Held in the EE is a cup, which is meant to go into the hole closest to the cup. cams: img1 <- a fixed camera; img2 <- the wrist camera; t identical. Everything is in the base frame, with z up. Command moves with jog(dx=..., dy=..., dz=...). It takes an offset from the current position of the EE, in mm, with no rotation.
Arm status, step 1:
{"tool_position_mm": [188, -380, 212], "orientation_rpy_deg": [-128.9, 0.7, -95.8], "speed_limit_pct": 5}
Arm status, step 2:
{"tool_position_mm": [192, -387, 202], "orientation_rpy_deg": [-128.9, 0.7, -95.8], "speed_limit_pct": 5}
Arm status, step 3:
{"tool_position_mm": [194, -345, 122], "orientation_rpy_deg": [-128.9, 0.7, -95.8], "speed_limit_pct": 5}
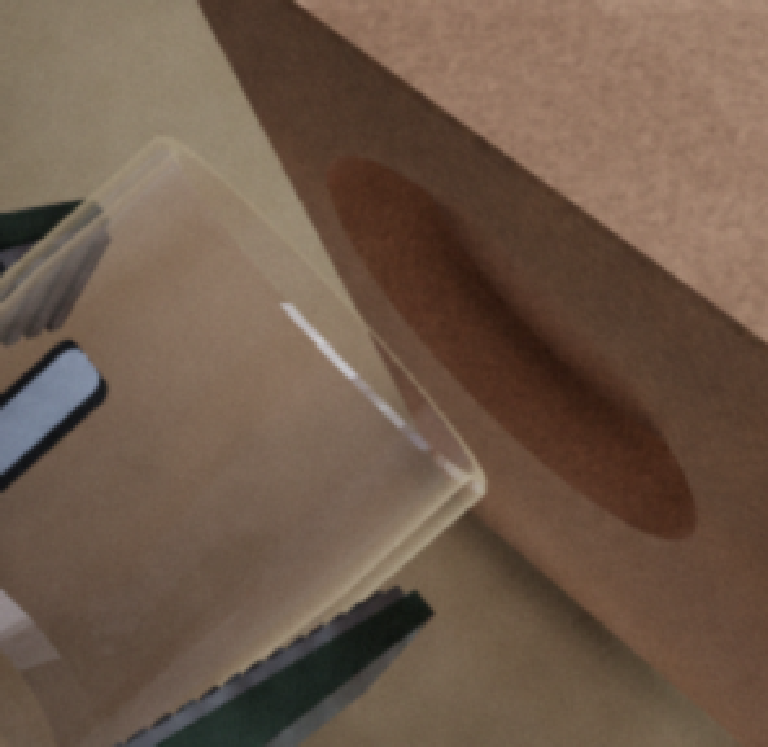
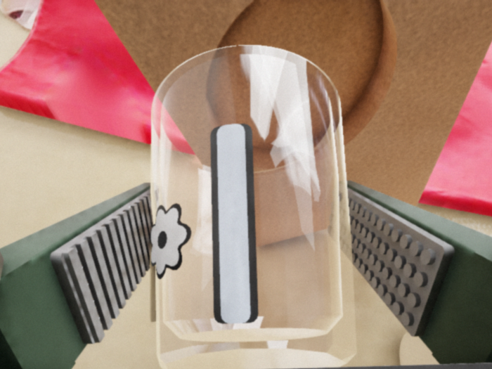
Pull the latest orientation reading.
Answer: [-128.9, 0.7, -95.8]
